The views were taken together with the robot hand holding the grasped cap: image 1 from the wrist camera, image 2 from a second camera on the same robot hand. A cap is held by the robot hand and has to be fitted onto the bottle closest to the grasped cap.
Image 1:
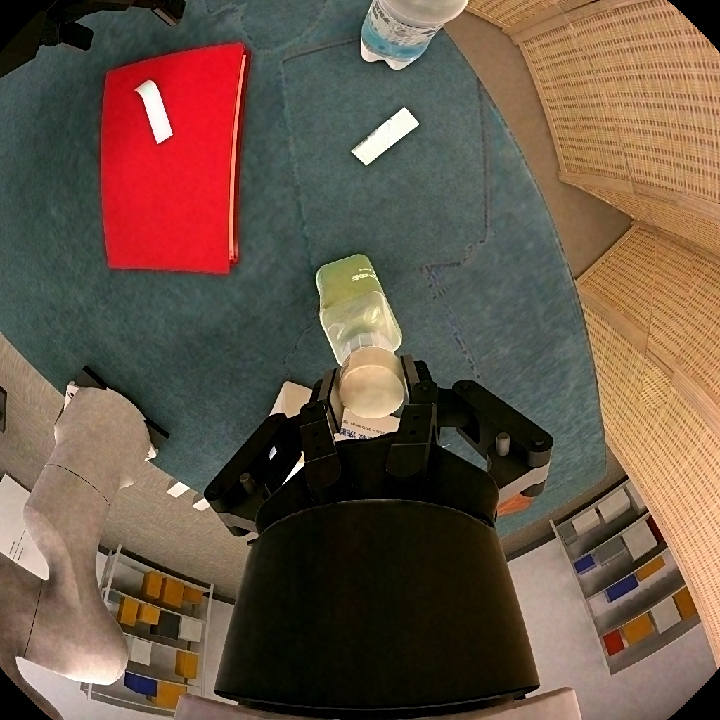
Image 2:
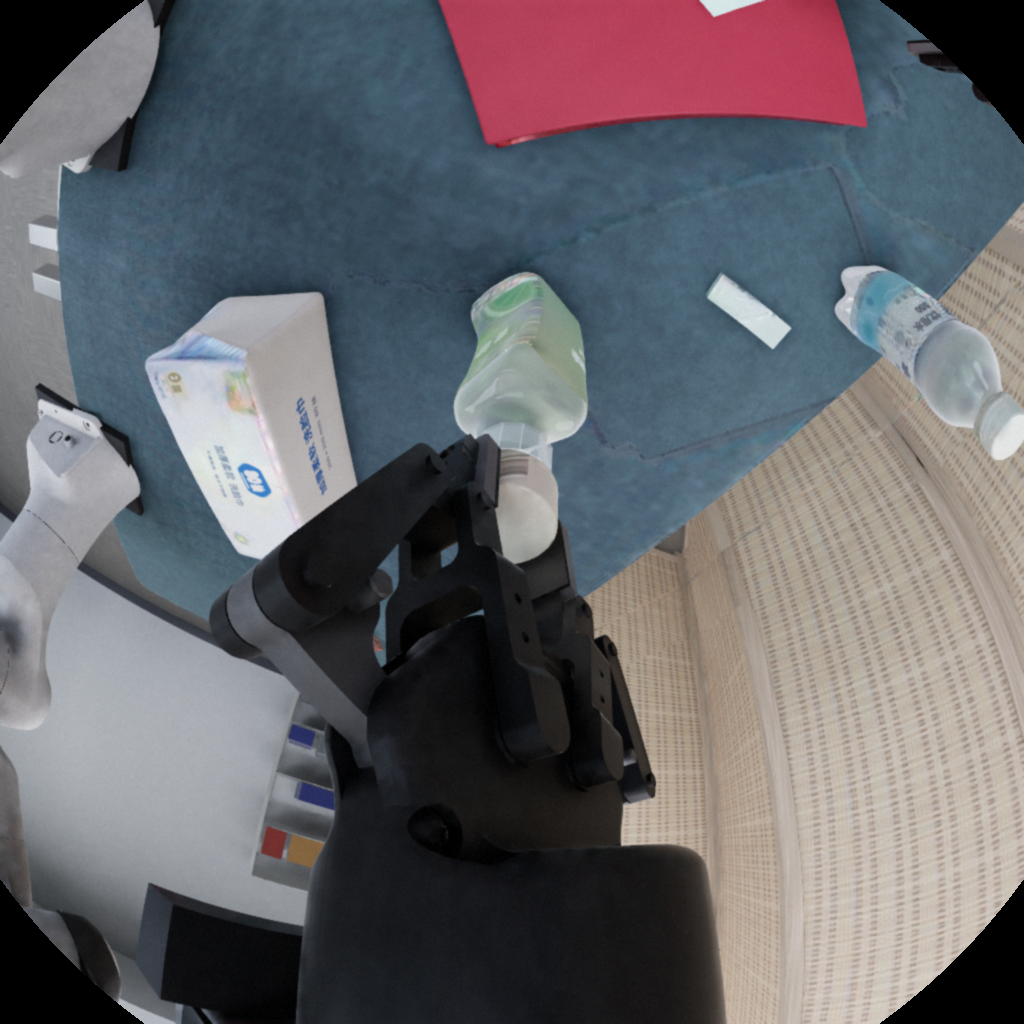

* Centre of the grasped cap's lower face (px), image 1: (372, 374)
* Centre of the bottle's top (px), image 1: (370, 367)
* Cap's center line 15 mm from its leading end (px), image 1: (371, 388)
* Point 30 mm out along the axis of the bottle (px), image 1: (376, 399)
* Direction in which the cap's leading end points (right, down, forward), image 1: [0.04, -0.49, 0.87]
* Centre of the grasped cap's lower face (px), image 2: (506, 493)
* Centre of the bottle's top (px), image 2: (509, 480)
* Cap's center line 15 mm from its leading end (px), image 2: (503, 518)
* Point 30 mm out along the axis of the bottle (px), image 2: (500, 539)
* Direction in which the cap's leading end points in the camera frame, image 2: [0.07, -0.62, 0.78]
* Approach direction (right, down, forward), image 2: [0.10, -0.73, 0.67]
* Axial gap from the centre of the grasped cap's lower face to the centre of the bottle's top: 7.0 mm
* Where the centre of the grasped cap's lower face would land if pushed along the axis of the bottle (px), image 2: (508, 480)
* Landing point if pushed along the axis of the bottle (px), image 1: (370, 368)

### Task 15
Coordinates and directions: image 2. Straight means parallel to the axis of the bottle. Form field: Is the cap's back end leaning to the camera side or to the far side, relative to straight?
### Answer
The back end leans 9° to the camera side.
